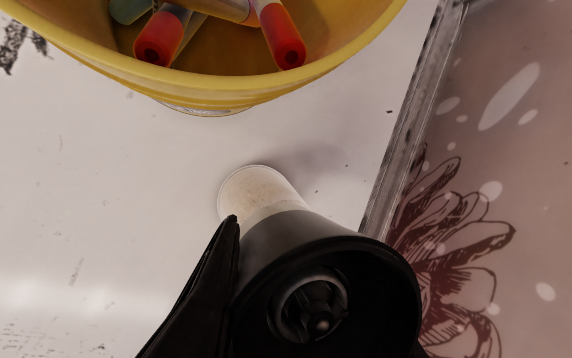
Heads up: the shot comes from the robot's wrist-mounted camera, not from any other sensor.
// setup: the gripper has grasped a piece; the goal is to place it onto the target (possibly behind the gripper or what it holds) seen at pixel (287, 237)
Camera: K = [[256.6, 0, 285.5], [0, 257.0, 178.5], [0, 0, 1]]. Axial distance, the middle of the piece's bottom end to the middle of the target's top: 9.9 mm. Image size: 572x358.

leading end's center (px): [280, 249]
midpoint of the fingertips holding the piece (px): [299, 249]
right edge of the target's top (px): [322, 233]
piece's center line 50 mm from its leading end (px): [323, 329]
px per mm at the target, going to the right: 1.8
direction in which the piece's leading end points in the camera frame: [-0.28, -0.21, 0.94]
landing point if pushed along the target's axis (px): [274, 242]
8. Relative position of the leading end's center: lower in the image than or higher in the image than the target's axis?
lower
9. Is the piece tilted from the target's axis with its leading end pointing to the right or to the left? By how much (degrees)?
right, 2°
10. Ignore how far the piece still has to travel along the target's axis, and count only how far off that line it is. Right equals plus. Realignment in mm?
7 mm
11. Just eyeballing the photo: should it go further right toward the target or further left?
It should go further right.
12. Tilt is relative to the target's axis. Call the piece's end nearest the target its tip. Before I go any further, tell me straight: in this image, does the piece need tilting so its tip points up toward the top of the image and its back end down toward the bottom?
No
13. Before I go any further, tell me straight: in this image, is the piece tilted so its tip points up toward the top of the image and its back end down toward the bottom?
Yes
